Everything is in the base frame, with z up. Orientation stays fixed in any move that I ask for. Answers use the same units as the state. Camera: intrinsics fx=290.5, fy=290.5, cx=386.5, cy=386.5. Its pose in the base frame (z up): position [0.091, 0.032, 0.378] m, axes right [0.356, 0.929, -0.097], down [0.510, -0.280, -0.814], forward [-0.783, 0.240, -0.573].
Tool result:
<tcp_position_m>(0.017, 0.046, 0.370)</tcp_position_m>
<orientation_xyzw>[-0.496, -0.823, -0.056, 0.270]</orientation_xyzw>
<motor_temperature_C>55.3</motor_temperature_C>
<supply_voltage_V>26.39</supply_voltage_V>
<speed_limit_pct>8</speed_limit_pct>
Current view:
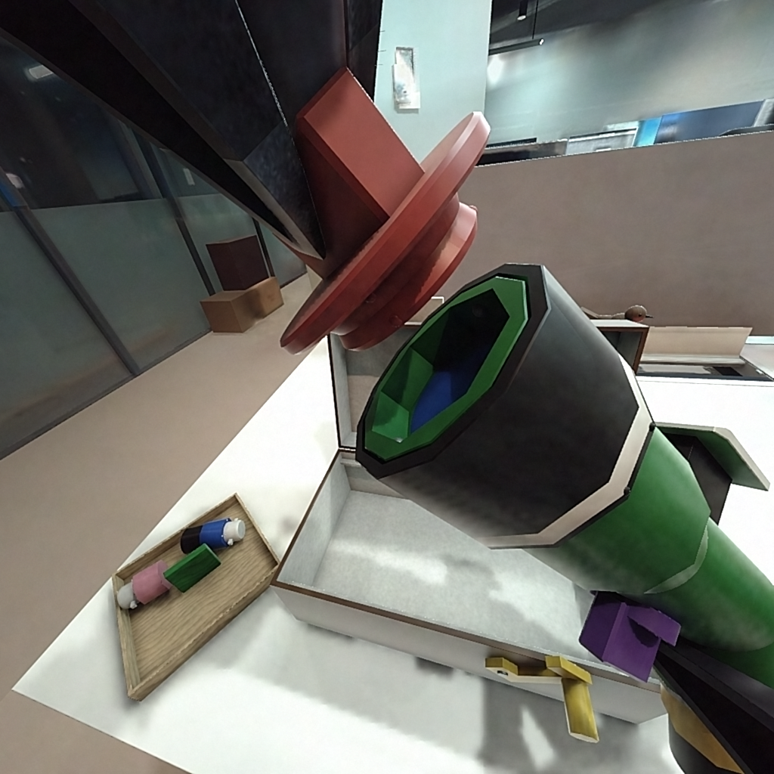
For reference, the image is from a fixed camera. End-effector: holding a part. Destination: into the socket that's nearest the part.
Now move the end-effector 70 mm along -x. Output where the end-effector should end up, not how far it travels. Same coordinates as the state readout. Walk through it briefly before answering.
Now at (0.017, 0.046, 0.370)
Move by (-0.070, 0.000, 0.000)
x: 0.017 - 0.070 = -0.053
y: 0.046 + 0.000 = 0.046
z: 0.370 + 0.000 = 0.370
=> (-0.053, 0.046, 0.370)
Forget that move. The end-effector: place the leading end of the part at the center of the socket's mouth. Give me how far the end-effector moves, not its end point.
(0.008, 0.002, -0.017)
